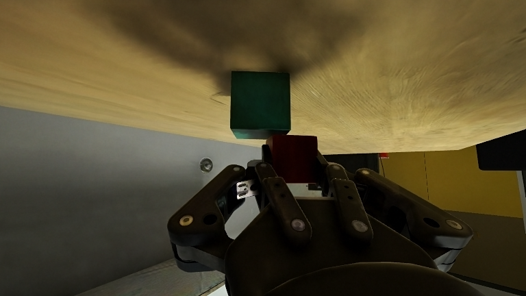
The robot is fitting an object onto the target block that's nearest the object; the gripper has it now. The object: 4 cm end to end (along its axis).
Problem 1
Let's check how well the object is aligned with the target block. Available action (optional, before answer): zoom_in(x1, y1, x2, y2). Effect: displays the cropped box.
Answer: zoom_in(180, 70, 390, 280)
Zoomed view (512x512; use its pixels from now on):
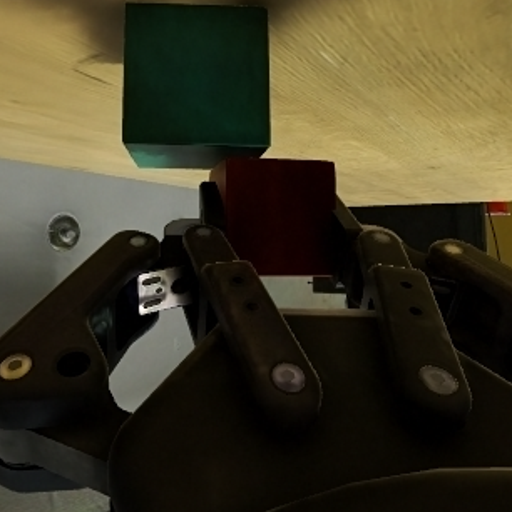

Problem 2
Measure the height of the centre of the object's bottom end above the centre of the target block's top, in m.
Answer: 0.0029

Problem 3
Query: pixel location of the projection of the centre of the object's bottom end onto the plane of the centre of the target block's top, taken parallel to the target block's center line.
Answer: (265, 158)

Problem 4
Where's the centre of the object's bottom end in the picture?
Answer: (265, 166)

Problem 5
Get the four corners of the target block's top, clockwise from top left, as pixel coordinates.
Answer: (121, 144), (272, 147), (249, 170), (137, 168)

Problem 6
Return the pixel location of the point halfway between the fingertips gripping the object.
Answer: (264, 205)

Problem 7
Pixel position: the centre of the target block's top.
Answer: (195, 159)

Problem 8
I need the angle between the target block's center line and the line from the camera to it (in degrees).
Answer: 79.7

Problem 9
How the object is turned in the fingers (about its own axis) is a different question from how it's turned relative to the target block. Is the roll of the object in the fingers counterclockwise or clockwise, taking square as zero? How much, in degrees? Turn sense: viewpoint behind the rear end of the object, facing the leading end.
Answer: 5.5° clockwise

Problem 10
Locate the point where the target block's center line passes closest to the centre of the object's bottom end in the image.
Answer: (195, 167)

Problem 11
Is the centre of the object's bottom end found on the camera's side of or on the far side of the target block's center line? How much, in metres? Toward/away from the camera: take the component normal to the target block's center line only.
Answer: Can't tell exactly from this view: probably between 0.0130 m to the camera's side and 0.0020 m to the far side. A closer look or another angle would help.

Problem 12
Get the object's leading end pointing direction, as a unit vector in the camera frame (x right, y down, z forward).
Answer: [0.01, -0.99, 0.10]

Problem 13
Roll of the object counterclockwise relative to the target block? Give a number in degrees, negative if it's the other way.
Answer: -5.4

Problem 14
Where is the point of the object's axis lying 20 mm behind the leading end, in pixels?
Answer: (266, 218)

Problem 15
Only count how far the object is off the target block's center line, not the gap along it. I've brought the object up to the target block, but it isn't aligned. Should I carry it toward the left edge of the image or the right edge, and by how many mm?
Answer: The left edge, 27.2 mm
